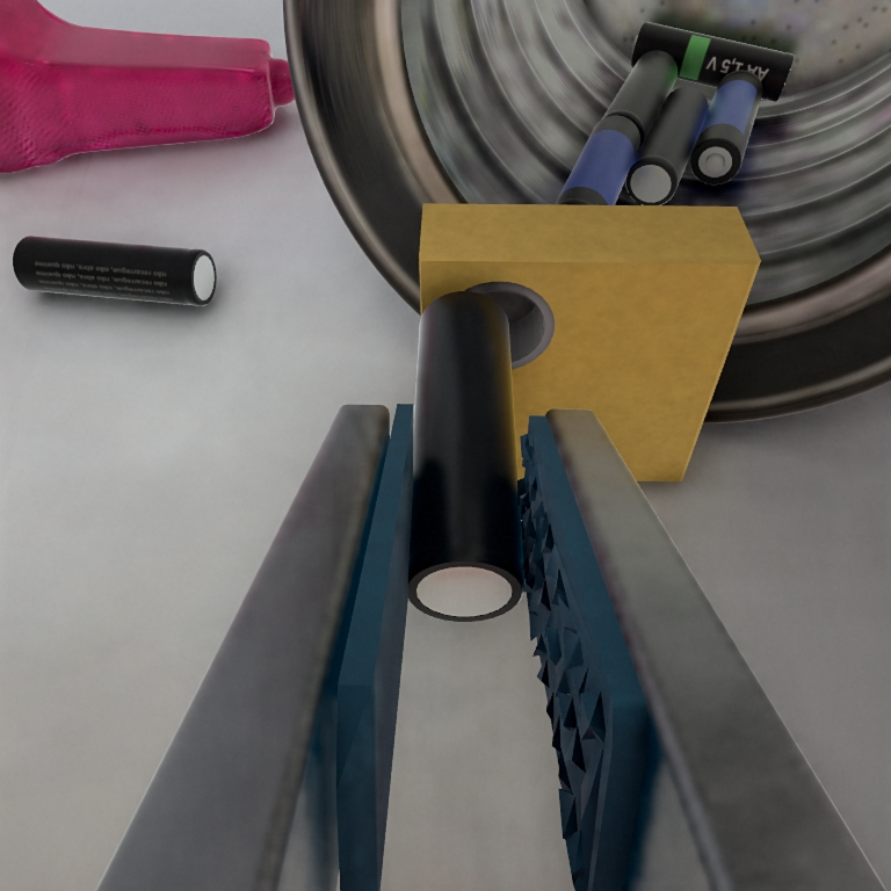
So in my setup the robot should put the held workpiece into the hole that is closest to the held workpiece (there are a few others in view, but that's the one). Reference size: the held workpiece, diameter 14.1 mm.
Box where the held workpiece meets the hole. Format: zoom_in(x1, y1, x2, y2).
zoom_in(200, 160, 660, 620)
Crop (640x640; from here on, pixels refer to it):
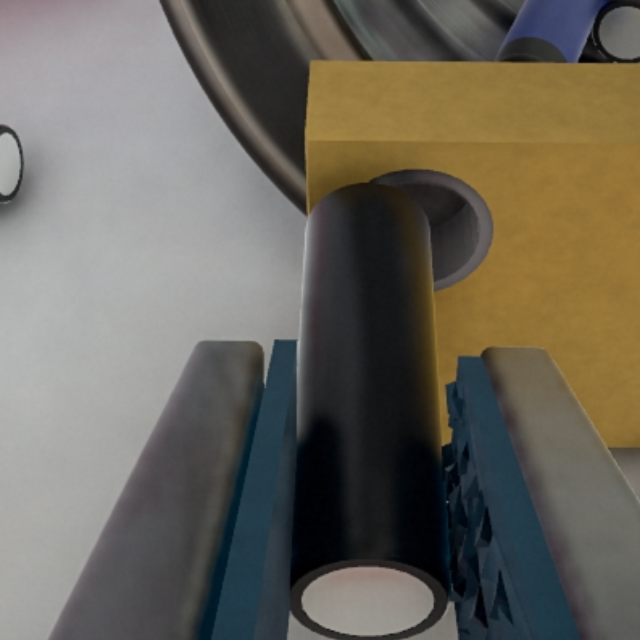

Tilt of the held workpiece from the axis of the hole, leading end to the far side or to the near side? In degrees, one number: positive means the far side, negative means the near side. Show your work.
If it were straight, the held workpiece would be seen about 38° from end-on
It's seen about 39° from end-on
Its tail end leans 39 - 38 = 1° to the far side, so its leading end points to the near side
So: -1

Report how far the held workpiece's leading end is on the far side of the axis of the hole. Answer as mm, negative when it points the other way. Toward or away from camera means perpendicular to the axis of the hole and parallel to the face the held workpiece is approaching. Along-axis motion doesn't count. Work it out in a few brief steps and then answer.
Leading end at (367,222), hole at (413,235)
Gap along the axis ≈ 1.0 mm
Pushed straight in, it lands at (367,217)
Its miss has a component of 19.1 px to the near side
Scale that way ≈ 6.77 px/mm
Offset = 19.1 / 6.77 = 2.8 mm
So: -2.8
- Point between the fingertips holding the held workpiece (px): (369,446)
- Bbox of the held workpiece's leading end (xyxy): [309, 174, 426, 266]
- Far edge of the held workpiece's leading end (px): (369,267)
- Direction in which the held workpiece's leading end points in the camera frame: [0.02, -0.74, 0.67]
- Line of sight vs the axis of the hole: 39°
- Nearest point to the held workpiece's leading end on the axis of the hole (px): (413,240)
